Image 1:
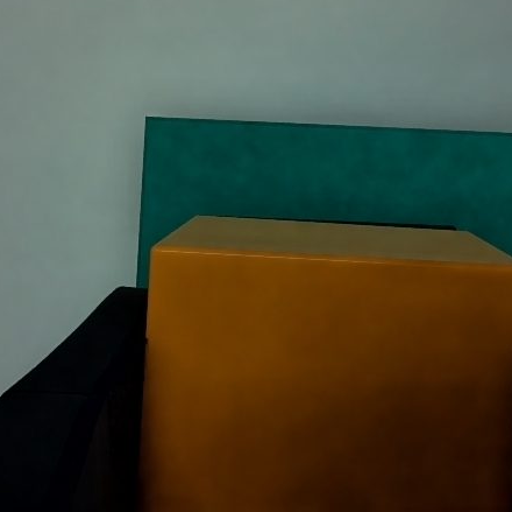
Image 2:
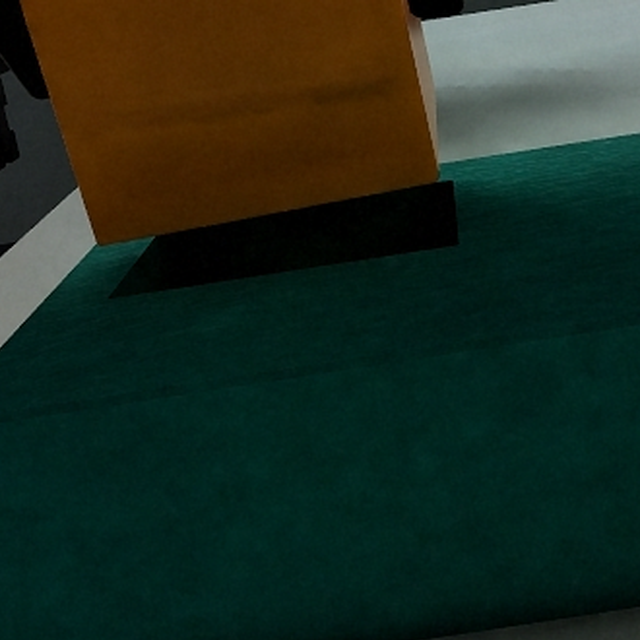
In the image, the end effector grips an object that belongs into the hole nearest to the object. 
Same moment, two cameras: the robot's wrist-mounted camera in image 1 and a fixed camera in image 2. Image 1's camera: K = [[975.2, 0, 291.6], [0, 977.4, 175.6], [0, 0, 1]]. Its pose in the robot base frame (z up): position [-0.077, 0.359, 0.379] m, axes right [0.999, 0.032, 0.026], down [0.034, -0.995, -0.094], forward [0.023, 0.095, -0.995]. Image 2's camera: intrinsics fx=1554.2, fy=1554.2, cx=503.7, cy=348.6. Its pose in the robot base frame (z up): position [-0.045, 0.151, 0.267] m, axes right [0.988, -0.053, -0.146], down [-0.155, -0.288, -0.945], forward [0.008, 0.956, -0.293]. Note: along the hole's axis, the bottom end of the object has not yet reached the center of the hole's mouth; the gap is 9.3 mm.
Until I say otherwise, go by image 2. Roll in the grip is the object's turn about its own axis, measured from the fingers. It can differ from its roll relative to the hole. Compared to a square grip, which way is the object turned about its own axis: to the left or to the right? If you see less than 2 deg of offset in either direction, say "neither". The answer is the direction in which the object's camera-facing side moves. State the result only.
neither

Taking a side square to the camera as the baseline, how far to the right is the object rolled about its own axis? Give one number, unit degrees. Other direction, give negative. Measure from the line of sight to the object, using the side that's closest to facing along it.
-9

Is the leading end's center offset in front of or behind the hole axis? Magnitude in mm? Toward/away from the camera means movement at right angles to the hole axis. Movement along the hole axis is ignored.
0.3 mm in front

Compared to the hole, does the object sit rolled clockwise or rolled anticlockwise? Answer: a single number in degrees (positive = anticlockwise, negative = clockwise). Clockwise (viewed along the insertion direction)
-1

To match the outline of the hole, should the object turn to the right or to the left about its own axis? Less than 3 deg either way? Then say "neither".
neither

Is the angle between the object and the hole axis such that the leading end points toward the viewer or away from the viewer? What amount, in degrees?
7 deg away

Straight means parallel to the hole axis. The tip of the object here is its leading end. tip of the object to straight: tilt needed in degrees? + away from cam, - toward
-7°

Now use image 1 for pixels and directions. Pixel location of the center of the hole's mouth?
x=322, y=351

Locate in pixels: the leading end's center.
x=324, y=359

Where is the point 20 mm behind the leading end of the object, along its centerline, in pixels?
x=326, y=395

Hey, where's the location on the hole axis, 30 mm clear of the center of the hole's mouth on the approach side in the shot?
x=336, y=372

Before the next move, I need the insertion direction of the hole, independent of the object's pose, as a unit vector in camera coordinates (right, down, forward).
[-0.03, 0.09, 1.00]

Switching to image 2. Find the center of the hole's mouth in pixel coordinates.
x=297, y=233

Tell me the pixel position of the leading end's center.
x=281, y=162

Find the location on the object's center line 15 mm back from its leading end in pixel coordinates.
x=252, y=46

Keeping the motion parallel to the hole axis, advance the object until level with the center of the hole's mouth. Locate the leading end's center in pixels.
x=295, y=234

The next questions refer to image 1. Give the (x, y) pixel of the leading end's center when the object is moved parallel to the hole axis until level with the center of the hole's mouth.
x=321, y=354
